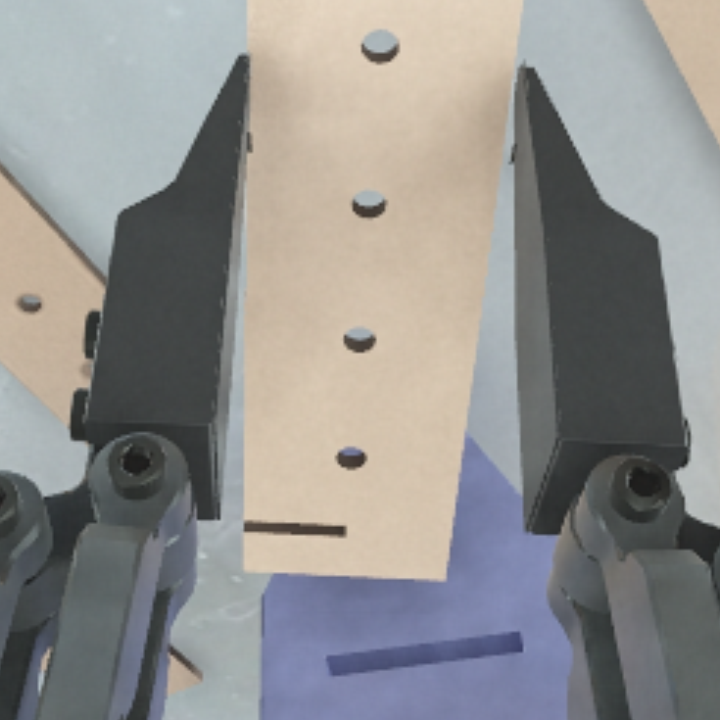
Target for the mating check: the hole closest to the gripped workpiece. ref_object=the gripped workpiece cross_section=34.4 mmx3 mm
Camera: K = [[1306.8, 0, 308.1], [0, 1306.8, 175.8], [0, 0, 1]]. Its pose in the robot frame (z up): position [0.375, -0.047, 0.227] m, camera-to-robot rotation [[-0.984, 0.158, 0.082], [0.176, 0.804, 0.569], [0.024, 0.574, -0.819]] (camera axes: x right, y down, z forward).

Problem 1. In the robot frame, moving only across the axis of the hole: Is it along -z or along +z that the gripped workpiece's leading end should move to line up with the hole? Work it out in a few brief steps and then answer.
Move right ≈ 10.2 mm, along [-0.99, 0.00, -0.12]
Move to the far side ≈ -2.4 mm, along [0.12, 0.00, -0.99]
z: 10.2 × -0.12 + -2.4 × -0.99 = 1.2 mm
=> +z

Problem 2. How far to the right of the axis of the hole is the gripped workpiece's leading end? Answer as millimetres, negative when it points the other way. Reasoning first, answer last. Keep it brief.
Leading end at (344, 569), hole at (423, 654)
Gap along the axis ≈ 25.0 mm
Pushed straight in, it lands at (366, 655)
Its miss has a component of 56.3 px left
Scale that way ≈ 5.52 px/mm
Offset = 56.3 / 5.52 = 10.2 mm
=> -10.2

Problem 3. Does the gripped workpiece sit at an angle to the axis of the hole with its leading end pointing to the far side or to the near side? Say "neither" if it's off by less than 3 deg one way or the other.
neither

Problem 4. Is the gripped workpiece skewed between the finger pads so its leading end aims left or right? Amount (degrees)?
0 deg

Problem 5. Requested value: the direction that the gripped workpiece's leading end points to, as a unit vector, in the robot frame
[0.21, 0.98, 0.03]

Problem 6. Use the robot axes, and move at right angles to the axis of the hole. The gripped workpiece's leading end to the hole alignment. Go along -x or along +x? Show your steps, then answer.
Move right ≈ 10.2 mm, along [-0.99, 0.00, -0.12]
Move to the far side ≈ -2.4 mm, along [0.12, 0.00, -0.99]
x: 10.2 × -0.99 + -2.4 × 0.12 = -10.4 mm
=> -x

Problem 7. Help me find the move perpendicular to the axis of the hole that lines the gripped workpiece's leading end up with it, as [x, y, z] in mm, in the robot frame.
[-10.4, 0.0, 1.2]

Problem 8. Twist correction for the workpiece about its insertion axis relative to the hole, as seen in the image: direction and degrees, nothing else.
counterclockwise 3°

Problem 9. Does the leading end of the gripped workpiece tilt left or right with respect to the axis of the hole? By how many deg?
left, 12 deg

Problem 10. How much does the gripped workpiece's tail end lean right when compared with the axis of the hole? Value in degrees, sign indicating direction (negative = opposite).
12

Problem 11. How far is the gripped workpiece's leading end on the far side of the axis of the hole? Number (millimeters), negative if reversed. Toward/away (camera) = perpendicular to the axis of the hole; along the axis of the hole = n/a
2.4

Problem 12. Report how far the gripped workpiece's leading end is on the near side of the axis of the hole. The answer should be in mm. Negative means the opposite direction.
-2.4

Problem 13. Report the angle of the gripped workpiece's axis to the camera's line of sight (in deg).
40 deg

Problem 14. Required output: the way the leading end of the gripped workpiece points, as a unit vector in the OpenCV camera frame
[-0.03, 0.84, 0.54]

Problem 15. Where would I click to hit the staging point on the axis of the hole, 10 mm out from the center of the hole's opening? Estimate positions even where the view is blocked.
(416, 620)
